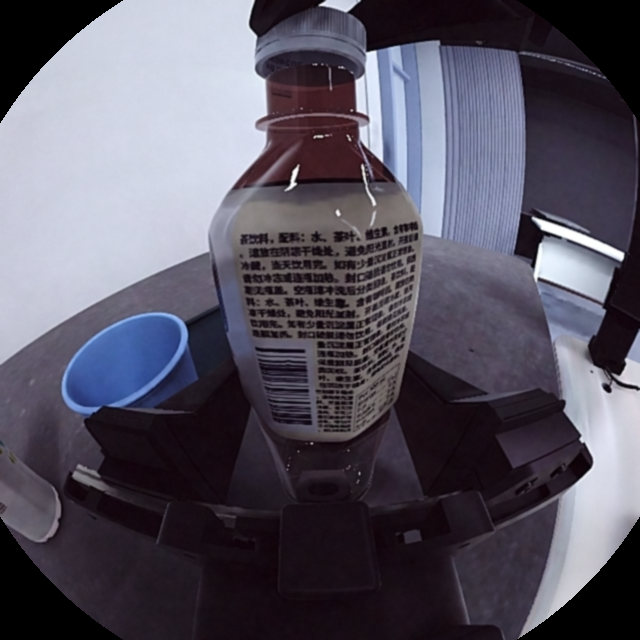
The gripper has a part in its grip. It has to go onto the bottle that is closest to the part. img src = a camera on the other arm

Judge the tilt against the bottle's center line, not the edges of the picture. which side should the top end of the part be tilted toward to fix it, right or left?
left

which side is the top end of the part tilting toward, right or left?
right

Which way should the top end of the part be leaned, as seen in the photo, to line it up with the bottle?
Left

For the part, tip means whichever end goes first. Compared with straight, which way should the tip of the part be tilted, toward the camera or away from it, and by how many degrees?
Away from the camera, 2°
